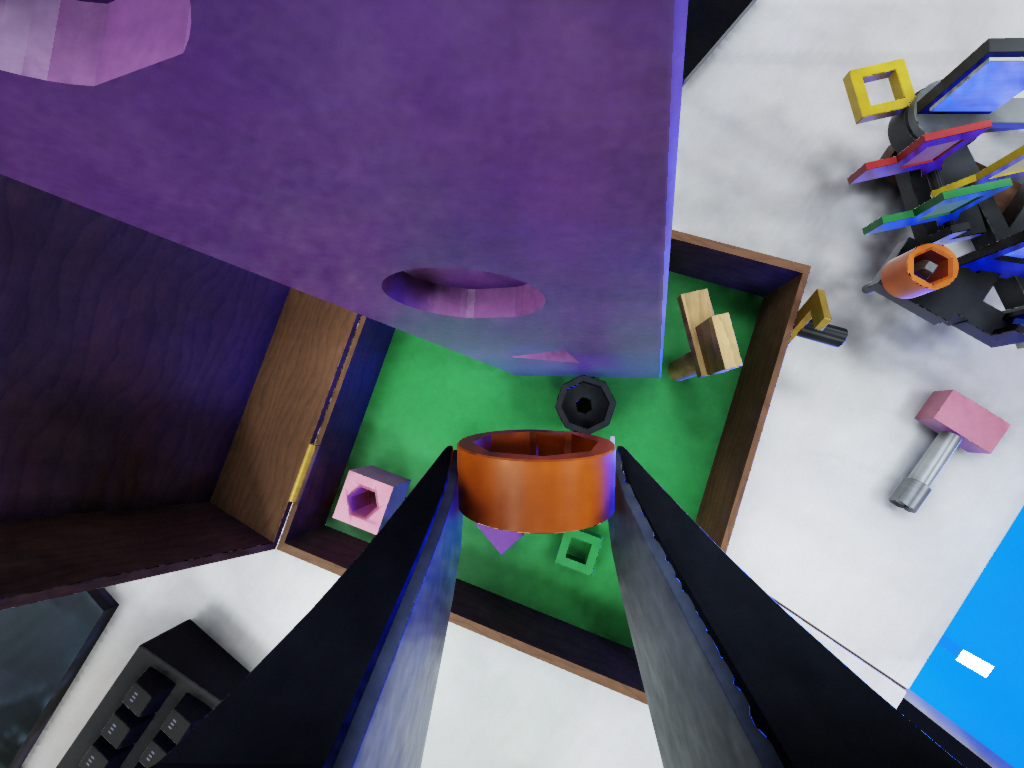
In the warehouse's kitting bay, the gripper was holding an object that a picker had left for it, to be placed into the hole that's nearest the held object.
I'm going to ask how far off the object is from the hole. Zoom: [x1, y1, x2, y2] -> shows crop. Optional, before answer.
[240, 80, 840, 680]
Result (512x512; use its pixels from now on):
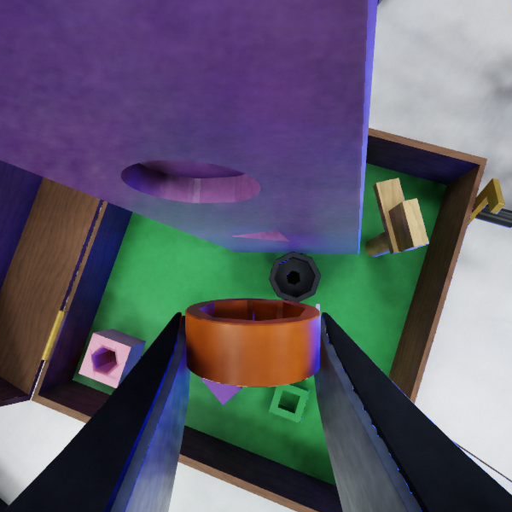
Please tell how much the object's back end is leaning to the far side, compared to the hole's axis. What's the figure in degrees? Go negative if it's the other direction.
8
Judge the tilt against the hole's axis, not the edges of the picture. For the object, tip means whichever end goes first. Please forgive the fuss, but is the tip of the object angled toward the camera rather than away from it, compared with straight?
Yes
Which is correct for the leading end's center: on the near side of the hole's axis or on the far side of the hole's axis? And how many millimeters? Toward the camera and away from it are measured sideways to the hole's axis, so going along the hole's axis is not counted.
near side, 1.4 mm
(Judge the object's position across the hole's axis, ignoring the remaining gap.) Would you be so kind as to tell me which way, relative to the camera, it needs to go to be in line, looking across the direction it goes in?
Away from the camera
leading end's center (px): [252, 308]
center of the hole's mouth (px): [192, 185]
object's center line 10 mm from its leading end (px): [252, 348]
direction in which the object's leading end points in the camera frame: [0.00, -1.00, -0.05]
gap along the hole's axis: 30.4 mm
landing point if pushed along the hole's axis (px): [258, 188]
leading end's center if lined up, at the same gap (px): [183, 304]
